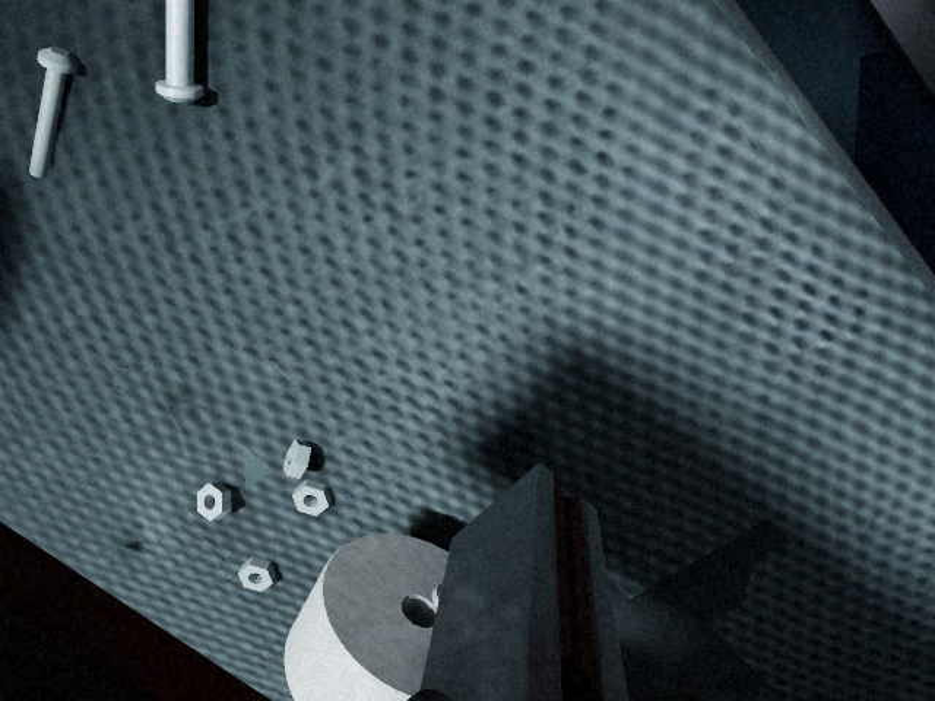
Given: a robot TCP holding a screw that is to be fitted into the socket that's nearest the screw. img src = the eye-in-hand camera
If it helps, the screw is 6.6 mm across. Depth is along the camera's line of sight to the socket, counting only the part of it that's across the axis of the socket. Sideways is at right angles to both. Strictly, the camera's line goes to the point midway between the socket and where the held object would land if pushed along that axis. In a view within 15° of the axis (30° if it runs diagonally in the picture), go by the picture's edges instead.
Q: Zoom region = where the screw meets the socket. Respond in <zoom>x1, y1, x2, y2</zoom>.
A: <zoom>360, 530, 510, 680</zoom>
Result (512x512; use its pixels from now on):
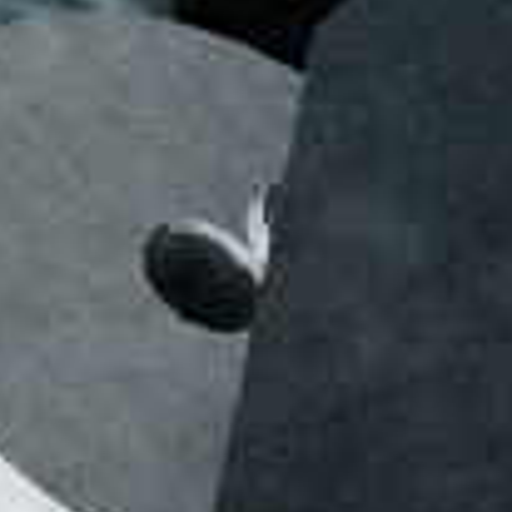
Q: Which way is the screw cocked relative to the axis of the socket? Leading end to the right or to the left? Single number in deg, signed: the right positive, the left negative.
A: -16
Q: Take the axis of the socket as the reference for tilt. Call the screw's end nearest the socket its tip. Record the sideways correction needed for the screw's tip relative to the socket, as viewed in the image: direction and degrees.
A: Right, 16°
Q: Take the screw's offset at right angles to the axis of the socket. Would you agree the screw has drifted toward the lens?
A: No
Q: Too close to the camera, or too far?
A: Too far.
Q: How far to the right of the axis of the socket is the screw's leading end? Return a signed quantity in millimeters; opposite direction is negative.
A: 2.7
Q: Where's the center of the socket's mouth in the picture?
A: (206, 275)
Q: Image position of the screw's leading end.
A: (275, 256)
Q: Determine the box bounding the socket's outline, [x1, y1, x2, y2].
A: [143, 219, 269, 332]
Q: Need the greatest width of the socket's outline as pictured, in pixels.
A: 141 px
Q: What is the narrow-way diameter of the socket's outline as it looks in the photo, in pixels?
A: 95 px
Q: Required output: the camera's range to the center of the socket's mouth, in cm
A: 17.3 cm
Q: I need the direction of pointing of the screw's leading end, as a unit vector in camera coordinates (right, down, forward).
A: [-0.67, 0.63, 0.39]
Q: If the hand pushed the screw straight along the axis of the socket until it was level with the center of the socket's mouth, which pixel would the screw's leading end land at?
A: (265, 271)
